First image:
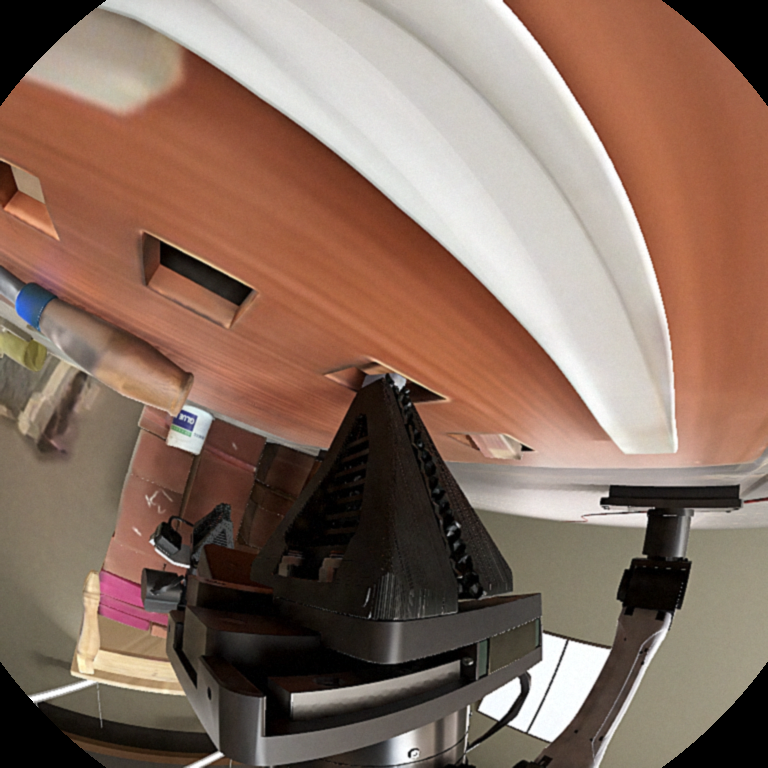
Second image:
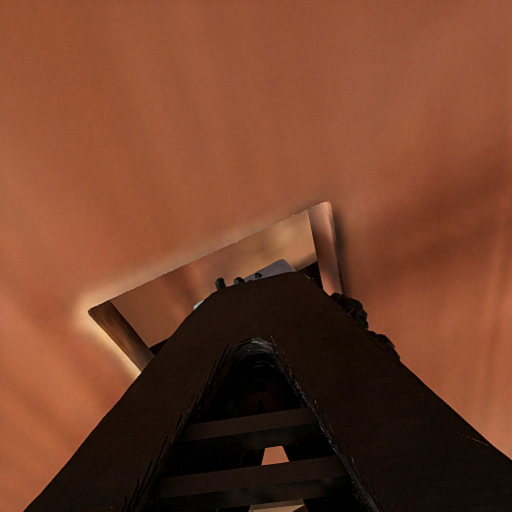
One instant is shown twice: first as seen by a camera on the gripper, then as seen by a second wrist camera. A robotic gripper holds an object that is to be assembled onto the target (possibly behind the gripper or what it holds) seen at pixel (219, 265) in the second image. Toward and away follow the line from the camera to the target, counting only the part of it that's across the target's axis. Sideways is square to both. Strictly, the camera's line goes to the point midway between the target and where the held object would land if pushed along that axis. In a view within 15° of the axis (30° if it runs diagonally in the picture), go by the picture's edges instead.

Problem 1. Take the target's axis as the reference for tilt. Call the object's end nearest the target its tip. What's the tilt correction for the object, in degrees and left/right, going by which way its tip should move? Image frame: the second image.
5° right
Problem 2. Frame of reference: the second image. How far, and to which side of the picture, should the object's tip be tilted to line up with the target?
5° to the right
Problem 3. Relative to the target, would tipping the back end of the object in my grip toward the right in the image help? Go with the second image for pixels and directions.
No
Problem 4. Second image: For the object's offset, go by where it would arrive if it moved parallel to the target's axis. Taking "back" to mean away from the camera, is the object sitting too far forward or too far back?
too far back
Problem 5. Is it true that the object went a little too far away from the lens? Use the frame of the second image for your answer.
Yes
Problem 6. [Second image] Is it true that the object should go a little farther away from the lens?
No
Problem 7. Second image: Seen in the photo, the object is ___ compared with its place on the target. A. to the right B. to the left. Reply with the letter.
A
